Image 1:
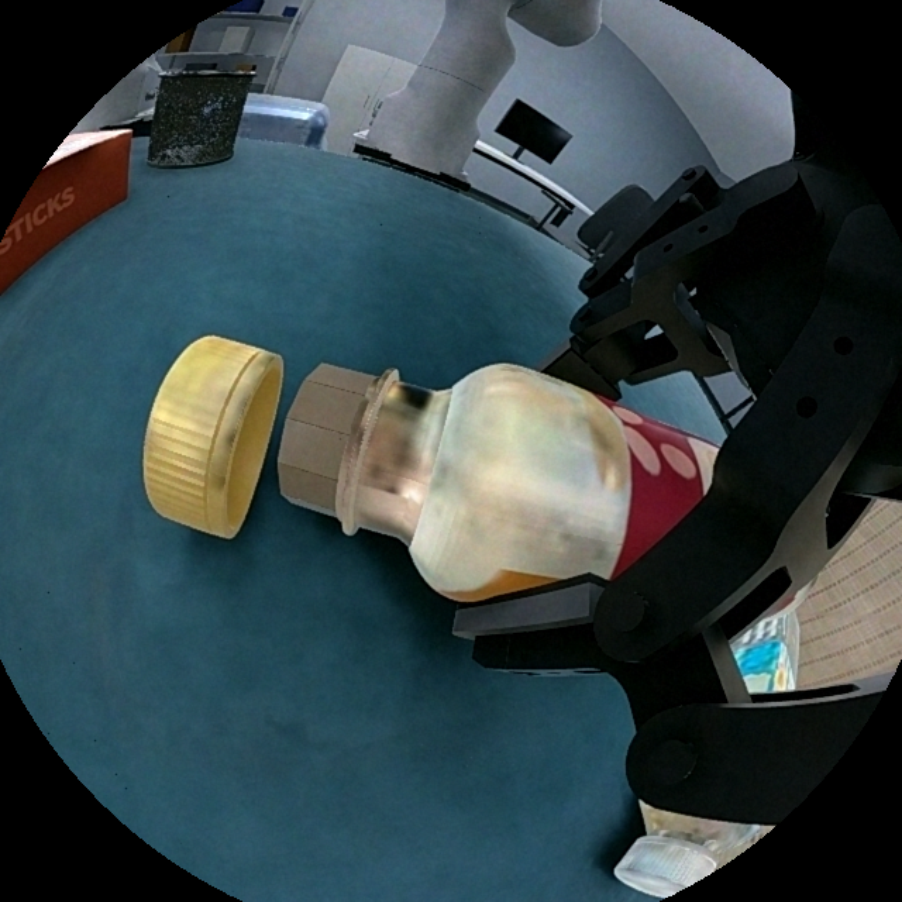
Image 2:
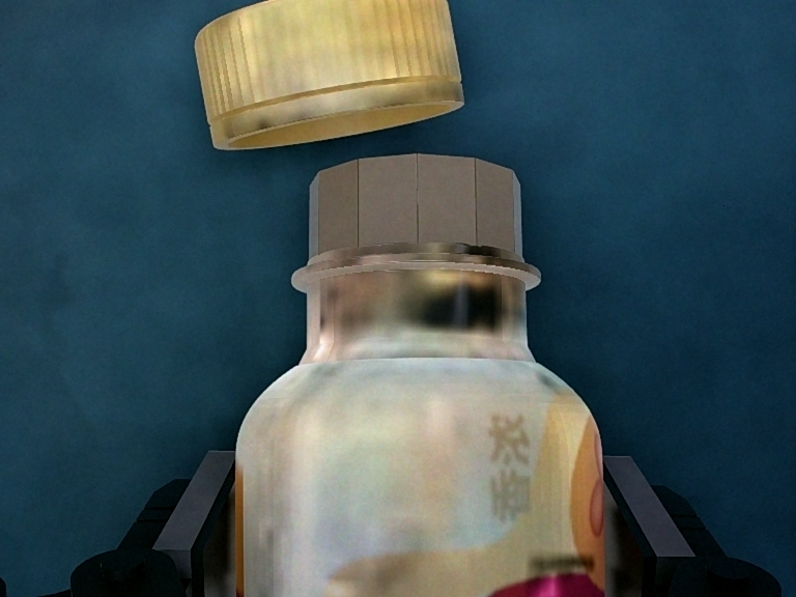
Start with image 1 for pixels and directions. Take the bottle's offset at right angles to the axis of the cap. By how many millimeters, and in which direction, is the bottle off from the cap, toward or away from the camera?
8.7 mm away from the camera
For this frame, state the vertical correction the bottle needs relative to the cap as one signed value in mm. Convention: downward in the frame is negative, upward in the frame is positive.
-6.6 mm
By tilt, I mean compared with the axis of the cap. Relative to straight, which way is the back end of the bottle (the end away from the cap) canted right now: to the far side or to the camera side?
Camera side
